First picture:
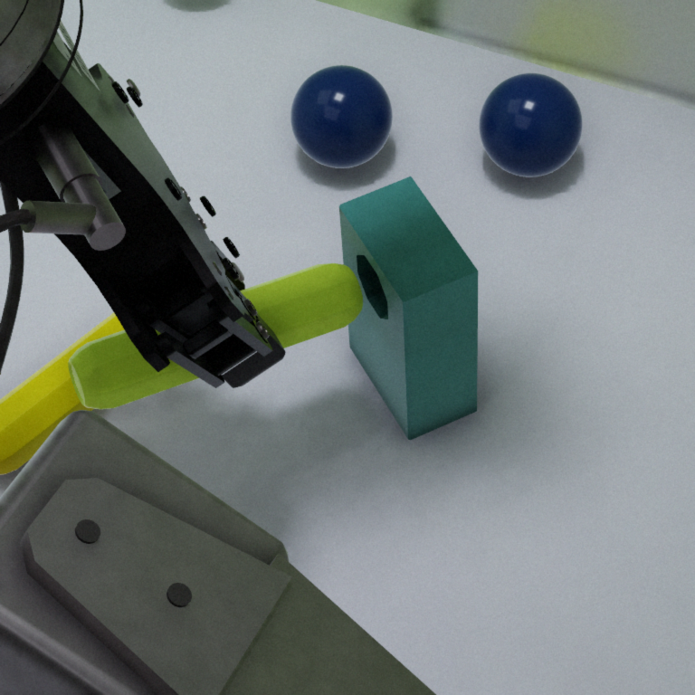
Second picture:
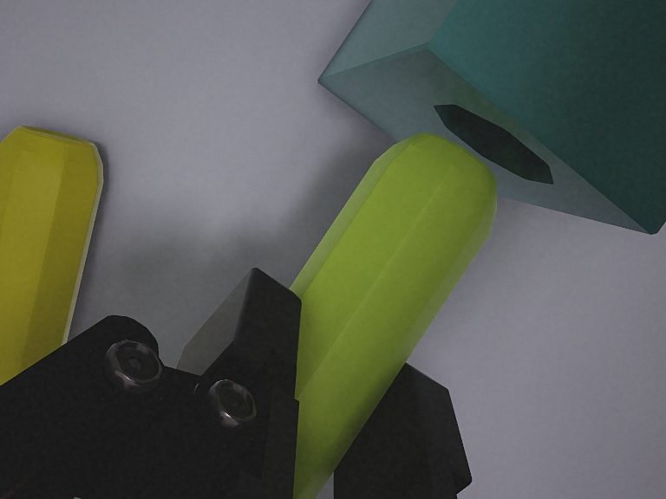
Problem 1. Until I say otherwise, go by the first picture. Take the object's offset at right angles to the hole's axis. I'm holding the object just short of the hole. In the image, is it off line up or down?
up
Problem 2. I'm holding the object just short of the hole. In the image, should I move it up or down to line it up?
down
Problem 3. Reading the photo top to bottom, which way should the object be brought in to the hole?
Toward the bottom
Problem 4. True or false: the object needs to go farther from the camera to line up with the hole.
False
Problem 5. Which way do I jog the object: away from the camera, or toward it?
toward
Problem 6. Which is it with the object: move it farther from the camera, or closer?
Move it closer to the camera, 2.6 mm.
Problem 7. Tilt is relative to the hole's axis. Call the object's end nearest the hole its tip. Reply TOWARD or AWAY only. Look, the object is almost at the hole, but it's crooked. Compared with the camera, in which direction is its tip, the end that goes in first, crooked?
AWAY
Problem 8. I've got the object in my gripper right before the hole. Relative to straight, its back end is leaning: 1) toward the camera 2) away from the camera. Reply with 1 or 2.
1
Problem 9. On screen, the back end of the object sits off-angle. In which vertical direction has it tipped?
Up
